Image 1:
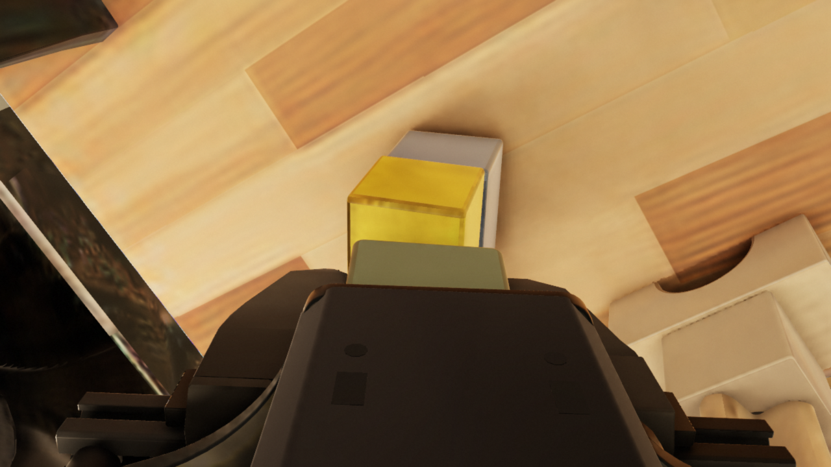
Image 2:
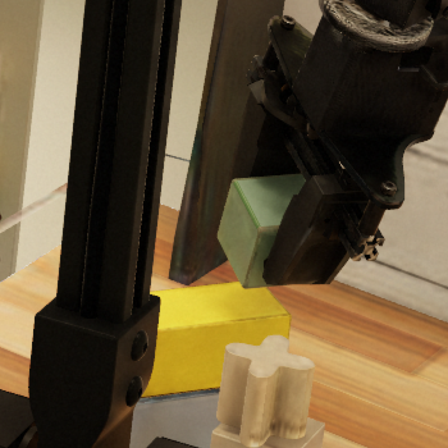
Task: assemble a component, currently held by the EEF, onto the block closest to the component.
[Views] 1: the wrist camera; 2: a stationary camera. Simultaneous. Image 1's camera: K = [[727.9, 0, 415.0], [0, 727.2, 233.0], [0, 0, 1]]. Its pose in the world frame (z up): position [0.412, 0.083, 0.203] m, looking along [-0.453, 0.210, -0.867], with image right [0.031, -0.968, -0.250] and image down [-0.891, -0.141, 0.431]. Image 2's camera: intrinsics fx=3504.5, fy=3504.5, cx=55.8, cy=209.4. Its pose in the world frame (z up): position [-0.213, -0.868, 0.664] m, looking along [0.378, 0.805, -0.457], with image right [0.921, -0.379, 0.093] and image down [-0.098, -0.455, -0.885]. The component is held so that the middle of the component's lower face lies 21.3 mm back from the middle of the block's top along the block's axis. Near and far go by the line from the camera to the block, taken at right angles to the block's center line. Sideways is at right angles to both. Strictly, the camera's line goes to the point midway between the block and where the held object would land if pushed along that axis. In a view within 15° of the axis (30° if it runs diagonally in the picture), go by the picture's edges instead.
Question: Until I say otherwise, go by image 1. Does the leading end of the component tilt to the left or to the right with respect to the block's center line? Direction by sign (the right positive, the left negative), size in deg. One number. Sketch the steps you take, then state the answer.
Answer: Leading end at (422, 303)
10 mm back along its center line: (422, 331)
If it were straight, that would be at (410, 329)
The difference has a component of 12.0 px to the right
At about 5.15 px/mm, that's 12.0 / 5.15 = 2.3 mm
Its tail end leans asin(2.3 / 10) = 13° that way, so its leading end points to the left
Final answer: -13
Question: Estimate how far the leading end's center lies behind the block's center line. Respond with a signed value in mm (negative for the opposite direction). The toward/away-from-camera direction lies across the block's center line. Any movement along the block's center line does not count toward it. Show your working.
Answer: Image 1: leading end at (422, 303), block at (400, 315)
Image 2: leading end at (266, 260), block at (201, 304)
Let g be the gap along the axis, d the offset away from image 1's camera, and s the offset to the right in image 1
s ≈ 3.2 mm
In image 1 it looks -4.2 mm out along the axis: 0.59 g + 0.81 d - 0.01 s = -4.2
In image 2 it looks 18.5 mm out along the axis: 0.88 g - 0.06 d - 0.47 s = 18.5
Solving: g = 21.3 mm, d = -20.7 mm
Final answer: -20.7
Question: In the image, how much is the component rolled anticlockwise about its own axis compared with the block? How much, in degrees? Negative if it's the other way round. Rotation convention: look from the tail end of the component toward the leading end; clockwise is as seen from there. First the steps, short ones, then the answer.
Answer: Across its leading end, its midline runs from (352, 298) to (492, 307)
Matched to the block, that would run from (351, 301) to (493, 305)
So it's rolled about 2° clockwise
Final answer: -2
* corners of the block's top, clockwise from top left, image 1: (344, 195), (465, 212), (451, 421), (347, 400)
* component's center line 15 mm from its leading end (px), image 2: (275, 229)
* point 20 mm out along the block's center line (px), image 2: (208, 256)
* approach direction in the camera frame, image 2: [-0.09, 0.88, 0.46]
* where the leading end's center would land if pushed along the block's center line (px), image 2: (259, 312)
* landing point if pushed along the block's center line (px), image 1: (444, 256)
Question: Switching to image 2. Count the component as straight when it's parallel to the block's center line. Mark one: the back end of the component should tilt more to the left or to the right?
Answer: left
